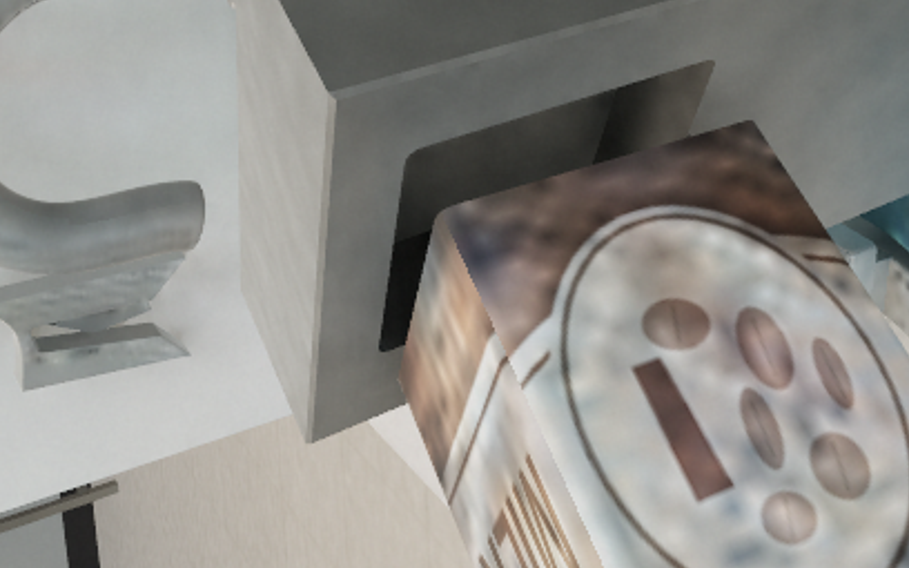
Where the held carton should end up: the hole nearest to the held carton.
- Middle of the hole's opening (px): [542, 210]
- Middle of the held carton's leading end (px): [569, 256]
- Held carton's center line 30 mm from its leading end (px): [699, 506]
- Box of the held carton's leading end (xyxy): [396, 117, 758, 383]
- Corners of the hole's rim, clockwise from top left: [406, 152], [718, 56], [640, 252], [377, 355]
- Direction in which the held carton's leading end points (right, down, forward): [-0.43, -0.73, 0.52]
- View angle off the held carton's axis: 67°
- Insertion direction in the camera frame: [-0.49, -0.68, 0.55]
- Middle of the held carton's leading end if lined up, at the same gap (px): [570, 254]
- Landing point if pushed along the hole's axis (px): [542, 212]
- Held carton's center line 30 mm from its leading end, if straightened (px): [717, 491]
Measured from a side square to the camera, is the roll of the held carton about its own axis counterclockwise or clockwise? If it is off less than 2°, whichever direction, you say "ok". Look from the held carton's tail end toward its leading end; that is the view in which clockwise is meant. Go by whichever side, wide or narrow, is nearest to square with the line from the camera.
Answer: Clockwise
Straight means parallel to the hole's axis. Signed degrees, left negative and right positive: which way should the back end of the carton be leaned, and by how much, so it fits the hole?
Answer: +4°
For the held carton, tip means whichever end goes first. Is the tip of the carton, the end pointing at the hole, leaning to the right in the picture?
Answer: Yes
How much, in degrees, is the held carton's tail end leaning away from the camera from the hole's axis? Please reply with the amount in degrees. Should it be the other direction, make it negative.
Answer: 2
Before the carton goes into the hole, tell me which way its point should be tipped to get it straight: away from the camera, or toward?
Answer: Away
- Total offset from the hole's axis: 0.3 mm
